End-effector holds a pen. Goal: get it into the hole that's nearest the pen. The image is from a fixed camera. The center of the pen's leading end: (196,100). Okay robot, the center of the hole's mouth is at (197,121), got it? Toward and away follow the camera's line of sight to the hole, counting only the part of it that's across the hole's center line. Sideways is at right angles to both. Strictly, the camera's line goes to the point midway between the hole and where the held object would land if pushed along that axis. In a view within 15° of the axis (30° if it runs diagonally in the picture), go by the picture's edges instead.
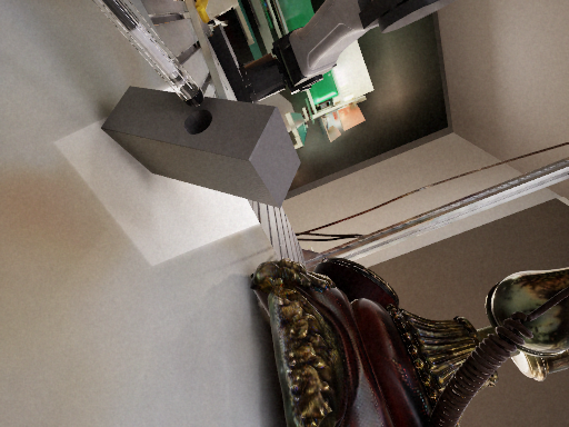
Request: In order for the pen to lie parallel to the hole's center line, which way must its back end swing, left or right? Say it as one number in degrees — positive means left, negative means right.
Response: -5

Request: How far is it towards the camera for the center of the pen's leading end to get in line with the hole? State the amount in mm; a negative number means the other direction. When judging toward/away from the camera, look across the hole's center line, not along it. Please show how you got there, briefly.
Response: Leading end at (196,100), hole at (197,121)
Gap along the axis ≈ 1.8 mm
Pushed straight in, it lands at (198,103)
Its miss has a component of 14.7 px farther from the camera
Scale that way ≈ 1.64 px/mm
Offset = 14.7 / 1.64 = 9.0 mm
Final answer: 9.0

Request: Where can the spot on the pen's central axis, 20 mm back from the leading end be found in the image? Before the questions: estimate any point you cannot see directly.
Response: (165,63)

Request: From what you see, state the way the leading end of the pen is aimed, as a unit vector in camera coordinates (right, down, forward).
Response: [0.35, 0.38, 0.86]

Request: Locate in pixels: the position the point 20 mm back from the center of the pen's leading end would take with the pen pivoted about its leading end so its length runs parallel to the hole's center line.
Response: (169,60)
